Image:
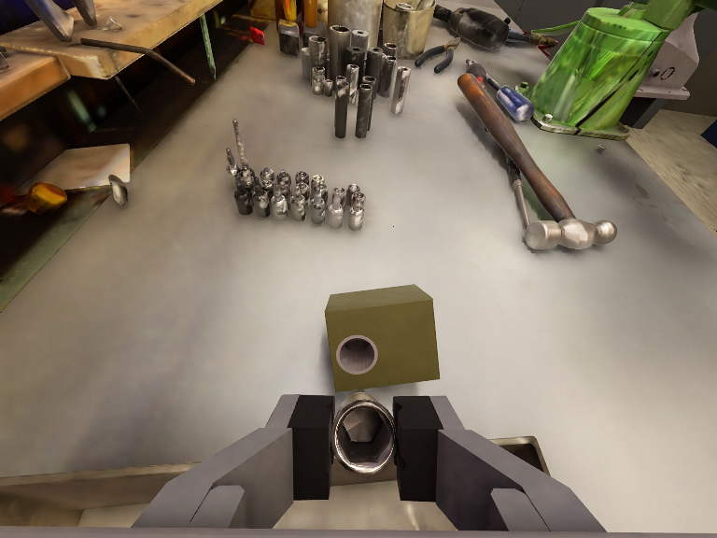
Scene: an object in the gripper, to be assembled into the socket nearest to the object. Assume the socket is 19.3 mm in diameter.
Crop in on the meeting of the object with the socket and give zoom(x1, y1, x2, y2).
zoom(140, 188, 490, 538)
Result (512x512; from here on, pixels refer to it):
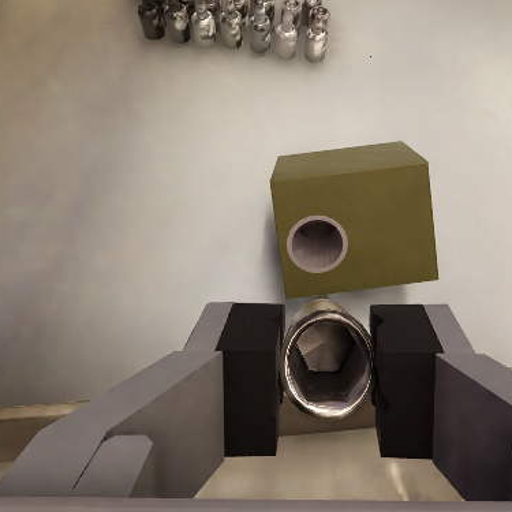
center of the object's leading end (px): (321, 331)
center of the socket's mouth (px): (317, 244)
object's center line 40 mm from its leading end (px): (326, 354)
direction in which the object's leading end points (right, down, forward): [-0.02, 0.36, 0.93]
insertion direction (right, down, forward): [-0.03, -0.12, 0.99]
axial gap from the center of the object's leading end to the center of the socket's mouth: 41.4 mm
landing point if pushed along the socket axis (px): (318, 264)
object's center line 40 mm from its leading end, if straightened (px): (328, 461)
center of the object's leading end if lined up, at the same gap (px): (320, 305)

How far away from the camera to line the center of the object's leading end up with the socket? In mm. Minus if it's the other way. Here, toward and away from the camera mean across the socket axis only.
-7.9

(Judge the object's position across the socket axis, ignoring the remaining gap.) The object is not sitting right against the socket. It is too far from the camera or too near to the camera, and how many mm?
Too far from the camera, by 7.9 mm.

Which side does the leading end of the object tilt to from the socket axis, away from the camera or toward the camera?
away

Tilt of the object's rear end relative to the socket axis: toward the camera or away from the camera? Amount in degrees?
toward, 28 degrees
